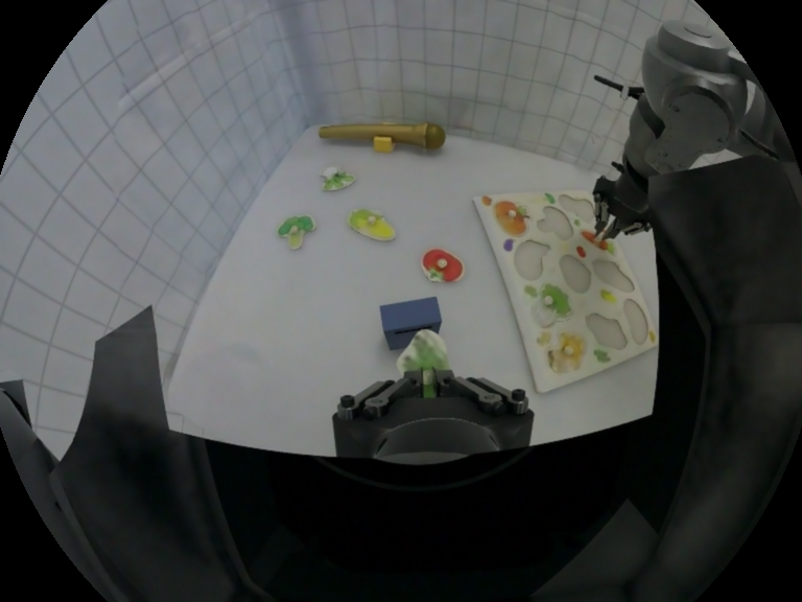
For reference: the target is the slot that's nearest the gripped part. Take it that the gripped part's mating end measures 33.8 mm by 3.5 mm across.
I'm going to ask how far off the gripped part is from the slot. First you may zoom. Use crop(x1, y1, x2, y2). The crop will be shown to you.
crop(350, 270, 530, 450)
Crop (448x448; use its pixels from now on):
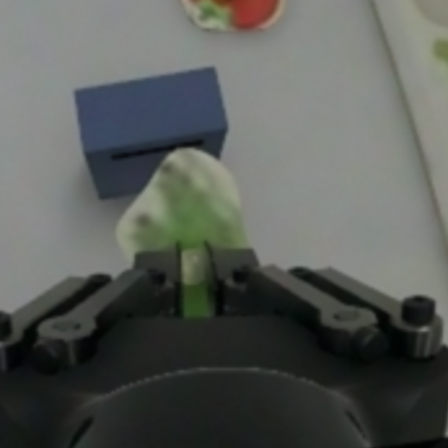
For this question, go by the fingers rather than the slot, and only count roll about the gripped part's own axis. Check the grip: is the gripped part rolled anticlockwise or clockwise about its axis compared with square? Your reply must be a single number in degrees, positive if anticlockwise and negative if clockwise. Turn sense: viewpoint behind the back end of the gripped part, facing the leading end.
8
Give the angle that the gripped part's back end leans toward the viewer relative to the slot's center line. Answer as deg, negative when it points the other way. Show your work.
If it were straight, the gripped part would be seen about 74° from end-on
It's seen about 84° from end-on
Its back end leans 84 - 74 = 10° away from the viewer, so its leading end points toward the viewer
Answer: -10
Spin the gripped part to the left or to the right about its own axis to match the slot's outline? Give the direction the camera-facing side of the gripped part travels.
right
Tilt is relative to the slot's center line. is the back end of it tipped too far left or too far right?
left
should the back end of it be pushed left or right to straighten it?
right
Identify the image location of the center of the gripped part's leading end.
(185,148)
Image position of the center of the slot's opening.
(158,149)
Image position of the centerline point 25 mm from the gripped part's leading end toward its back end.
(191,221)
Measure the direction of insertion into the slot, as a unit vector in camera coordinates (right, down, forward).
[-0.16, -0.91, 0.39]
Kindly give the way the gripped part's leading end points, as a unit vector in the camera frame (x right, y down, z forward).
[-0.08, -0.98, 0.20]
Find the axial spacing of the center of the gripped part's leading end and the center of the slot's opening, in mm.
10.6
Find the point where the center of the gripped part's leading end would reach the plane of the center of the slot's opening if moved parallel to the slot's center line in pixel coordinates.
(179,120)
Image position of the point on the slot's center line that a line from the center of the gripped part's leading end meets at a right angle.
(162,175)
